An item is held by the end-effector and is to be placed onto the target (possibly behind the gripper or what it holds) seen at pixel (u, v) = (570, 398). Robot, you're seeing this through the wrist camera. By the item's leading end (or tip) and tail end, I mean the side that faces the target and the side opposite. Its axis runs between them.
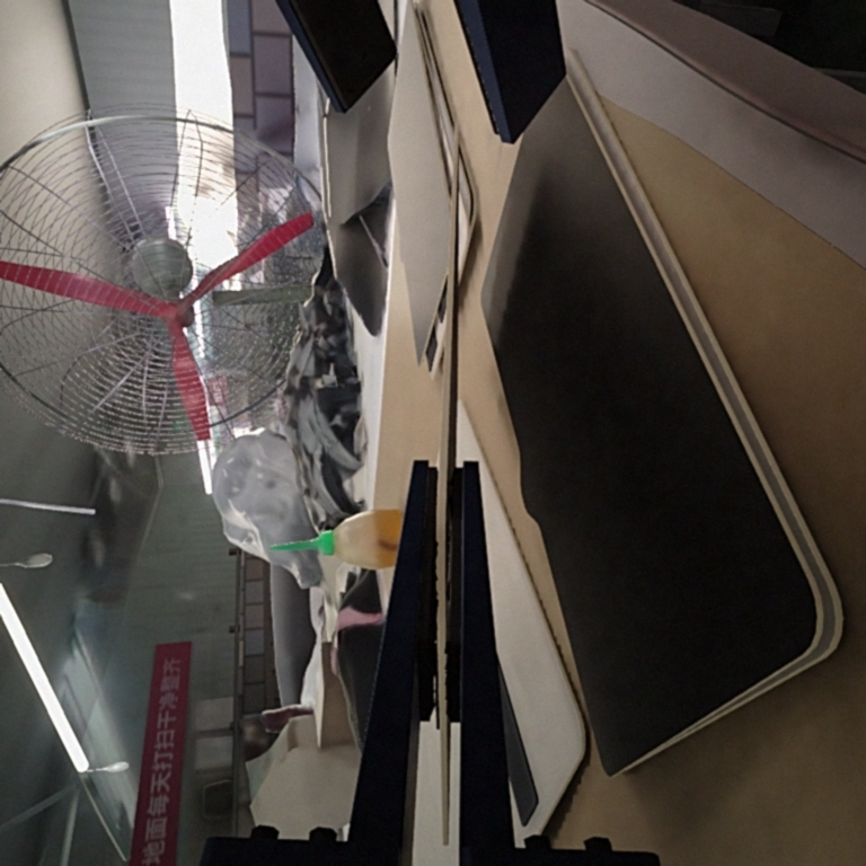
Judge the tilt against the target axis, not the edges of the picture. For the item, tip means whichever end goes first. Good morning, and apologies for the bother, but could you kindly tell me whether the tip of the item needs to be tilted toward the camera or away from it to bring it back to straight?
Away
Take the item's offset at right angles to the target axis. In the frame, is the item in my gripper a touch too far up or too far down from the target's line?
down
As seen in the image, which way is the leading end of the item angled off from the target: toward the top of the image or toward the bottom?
bottom
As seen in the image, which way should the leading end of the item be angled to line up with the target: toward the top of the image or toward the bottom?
top
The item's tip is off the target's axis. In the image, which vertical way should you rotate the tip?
Up
